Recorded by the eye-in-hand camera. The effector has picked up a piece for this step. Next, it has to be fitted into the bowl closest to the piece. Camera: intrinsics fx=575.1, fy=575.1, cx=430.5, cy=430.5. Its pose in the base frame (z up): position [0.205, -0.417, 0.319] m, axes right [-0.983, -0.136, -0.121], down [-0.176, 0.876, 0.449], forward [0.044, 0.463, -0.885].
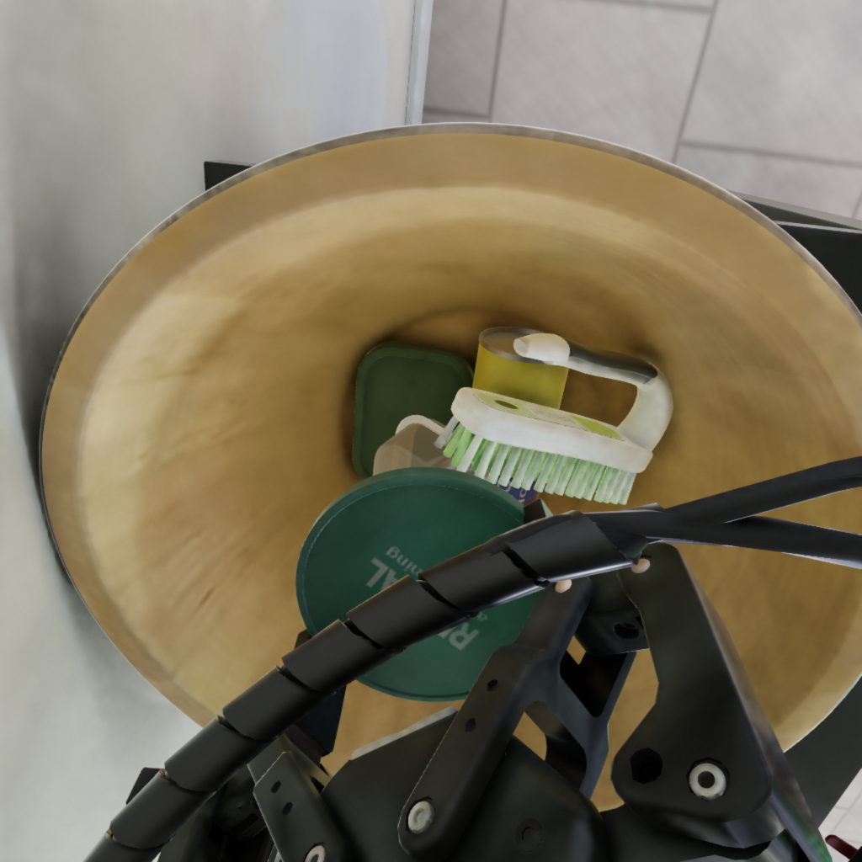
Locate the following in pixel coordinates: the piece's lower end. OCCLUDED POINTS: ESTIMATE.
[428, 585]
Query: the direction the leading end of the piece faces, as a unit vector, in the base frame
[0.03, 0.13, -0.99]
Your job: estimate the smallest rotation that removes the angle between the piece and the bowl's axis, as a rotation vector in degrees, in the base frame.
[-7, 2, 0]
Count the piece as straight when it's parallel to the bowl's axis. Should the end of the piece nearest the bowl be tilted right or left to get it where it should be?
right
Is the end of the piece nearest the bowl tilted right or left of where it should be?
left
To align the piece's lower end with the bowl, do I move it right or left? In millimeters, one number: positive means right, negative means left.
6
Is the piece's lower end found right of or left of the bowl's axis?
Left
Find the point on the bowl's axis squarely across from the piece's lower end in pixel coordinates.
[438, 628]
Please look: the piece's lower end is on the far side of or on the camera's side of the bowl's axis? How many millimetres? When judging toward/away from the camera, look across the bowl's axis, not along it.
19 mm to the camera's side
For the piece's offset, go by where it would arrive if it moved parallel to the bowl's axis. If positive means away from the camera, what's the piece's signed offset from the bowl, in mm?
-19 mm
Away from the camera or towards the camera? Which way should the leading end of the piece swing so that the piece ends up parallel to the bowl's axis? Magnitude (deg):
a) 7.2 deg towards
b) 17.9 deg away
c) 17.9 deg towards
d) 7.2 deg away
a
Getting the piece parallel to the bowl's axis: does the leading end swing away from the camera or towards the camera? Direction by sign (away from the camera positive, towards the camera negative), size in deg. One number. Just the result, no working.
-7.2
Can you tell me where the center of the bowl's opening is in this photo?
[444, 589]
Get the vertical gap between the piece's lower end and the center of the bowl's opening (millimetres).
20
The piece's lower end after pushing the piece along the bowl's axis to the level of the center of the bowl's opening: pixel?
[434, 548]
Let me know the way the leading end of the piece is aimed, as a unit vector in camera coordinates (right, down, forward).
[0.08, -0.34, 0.94]
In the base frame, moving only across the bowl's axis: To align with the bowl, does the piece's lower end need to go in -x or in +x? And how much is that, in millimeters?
6 mm -x
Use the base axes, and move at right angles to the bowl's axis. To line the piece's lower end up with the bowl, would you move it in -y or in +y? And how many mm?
19 mm +y
